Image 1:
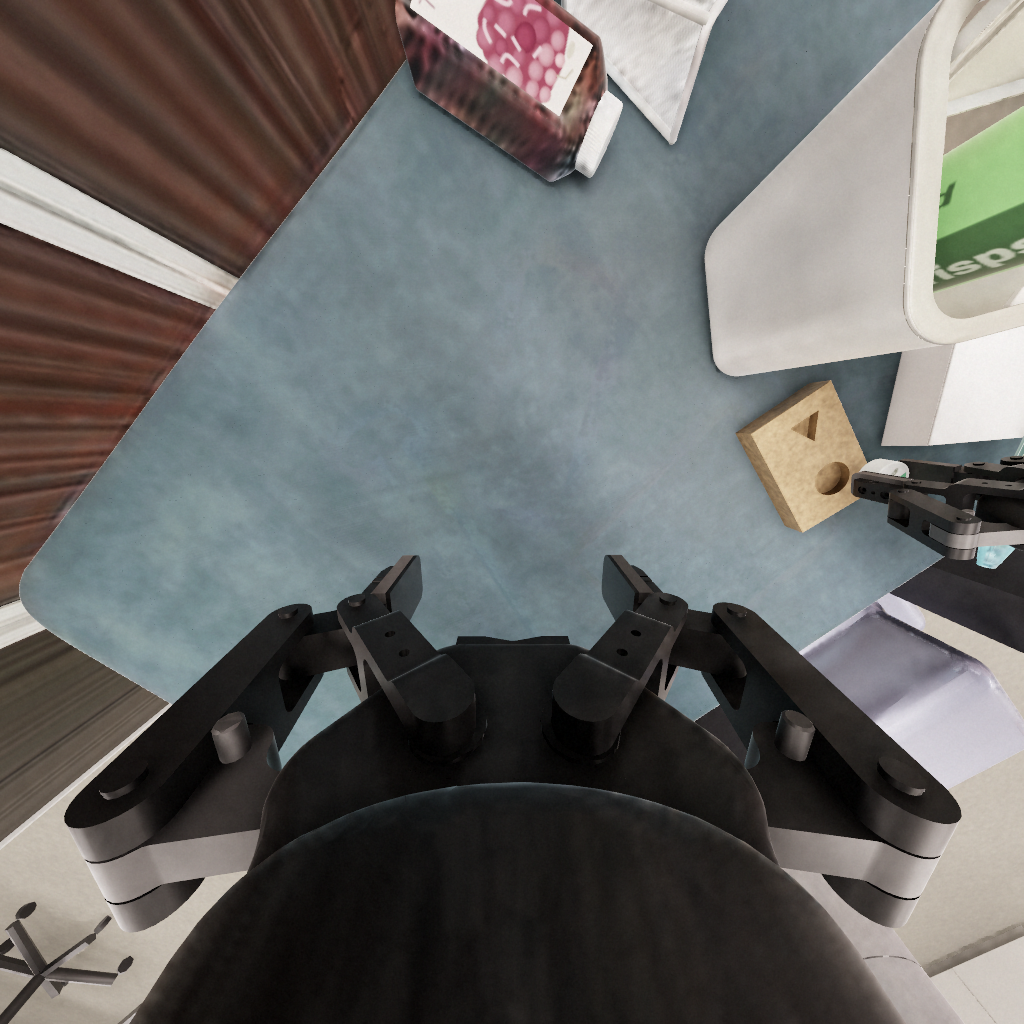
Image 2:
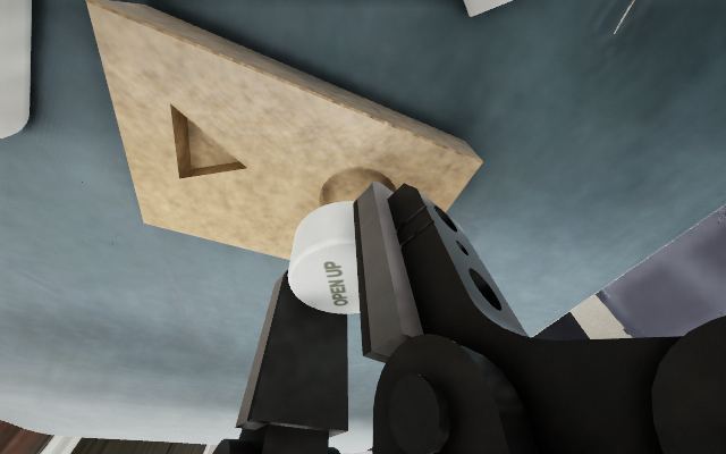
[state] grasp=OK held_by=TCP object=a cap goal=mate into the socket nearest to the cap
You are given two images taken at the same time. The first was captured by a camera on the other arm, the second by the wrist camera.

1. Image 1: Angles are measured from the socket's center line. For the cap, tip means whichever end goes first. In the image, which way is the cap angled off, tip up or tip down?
Tip up
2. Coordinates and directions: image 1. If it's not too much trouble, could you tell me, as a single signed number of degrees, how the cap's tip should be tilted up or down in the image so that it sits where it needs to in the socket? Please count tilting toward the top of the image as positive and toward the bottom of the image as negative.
-3°
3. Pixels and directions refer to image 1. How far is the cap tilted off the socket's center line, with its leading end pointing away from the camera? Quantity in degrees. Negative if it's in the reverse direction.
-4
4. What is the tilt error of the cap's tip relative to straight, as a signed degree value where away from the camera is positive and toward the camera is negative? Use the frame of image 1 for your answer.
-4°
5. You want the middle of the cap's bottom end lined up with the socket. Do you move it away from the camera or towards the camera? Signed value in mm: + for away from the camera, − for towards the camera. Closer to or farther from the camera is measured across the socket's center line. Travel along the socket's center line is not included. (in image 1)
-1.1
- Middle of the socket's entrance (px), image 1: (832, 478)
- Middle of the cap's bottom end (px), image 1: (872, 476)
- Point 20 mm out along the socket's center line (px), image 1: (853, 482)
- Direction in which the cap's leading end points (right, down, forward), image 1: [-0.06, -0.33, 0.94]
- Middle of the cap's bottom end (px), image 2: (348, 244)
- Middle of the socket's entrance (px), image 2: (358, 204)
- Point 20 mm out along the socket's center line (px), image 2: (357, 235)
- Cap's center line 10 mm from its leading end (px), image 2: (349, 271)
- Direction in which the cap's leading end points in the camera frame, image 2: [-0.07, -0.65, 0.76]
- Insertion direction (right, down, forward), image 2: [0.01, -0.63, 0.77]
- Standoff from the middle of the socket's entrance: 32.3 mm
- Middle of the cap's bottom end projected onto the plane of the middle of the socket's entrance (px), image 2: (353, 188)
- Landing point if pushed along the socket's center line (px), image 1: (836, 471)
